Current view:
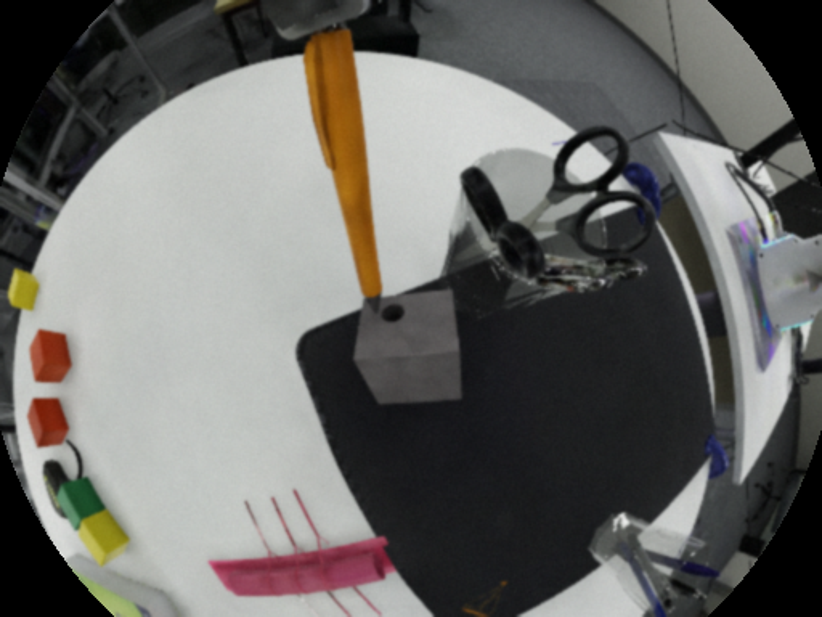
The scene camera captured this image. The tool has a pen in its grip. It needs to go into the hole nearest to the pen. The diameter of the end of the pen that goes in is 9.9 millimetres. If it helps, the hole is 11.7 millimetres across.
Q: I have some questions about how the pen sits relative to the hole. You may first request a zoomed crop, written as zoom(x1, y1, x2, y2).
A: zoom(280, 190, 450, 360)
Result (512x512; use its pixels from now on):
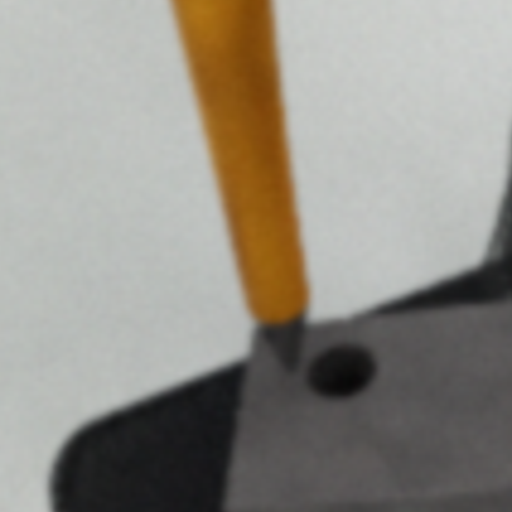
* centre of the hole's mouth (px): (341, 371)
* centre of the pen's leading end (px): (291, 366)
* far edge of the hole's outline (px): (333, 347)
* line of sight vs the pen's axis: 35 degrees
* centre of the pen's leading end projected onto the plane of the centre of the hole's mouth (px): (291, 368)
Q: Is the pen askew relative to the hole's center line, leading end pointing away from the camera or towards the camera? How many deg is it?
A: 10 degrees away
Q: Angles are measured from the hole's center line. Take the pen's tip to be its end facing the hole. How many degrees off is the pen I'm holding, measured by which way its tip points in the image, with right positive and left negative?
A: -5°
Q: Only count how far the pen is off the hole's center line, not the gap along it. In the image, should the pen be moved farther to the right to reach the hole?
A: Yes
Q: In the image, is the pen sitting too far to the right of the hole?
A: No
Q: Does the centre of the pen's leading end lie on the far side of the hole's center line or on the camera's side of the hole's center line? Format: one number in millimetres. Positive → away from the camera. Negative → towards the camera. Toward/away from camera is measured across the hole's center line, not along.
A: +4
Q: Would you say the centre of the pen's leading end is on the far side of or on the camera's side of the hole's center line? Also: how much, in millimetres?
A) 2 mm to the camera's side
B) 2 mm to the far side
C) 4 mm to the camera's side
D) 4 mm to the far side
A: D
